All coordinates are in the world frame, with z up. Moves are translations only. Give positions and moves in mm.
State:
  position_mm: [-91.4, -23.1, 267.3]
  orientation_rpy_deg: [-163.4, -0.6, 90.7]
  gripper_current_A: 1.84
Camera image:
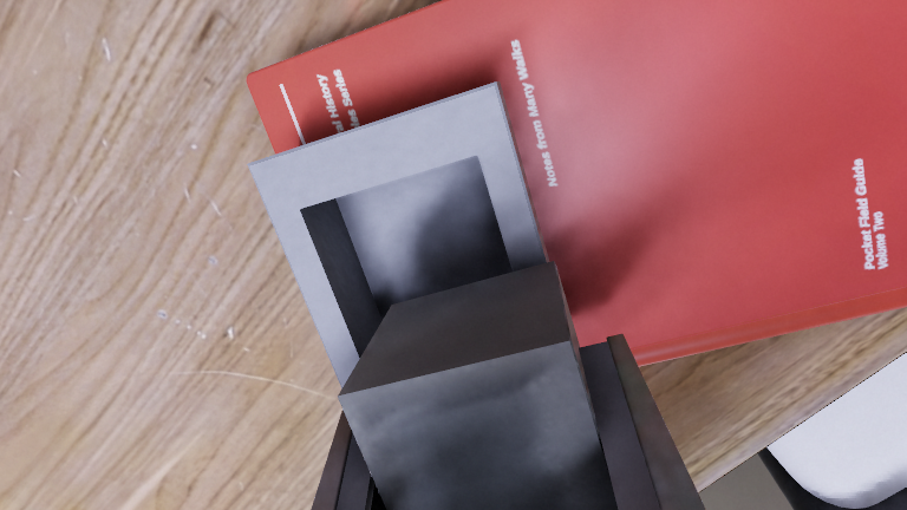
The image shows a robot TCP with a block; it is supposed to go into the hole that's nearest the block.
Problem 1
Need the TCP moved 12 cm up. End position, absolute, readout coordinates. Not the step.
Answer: [-91.4, -23.1, 387.3]
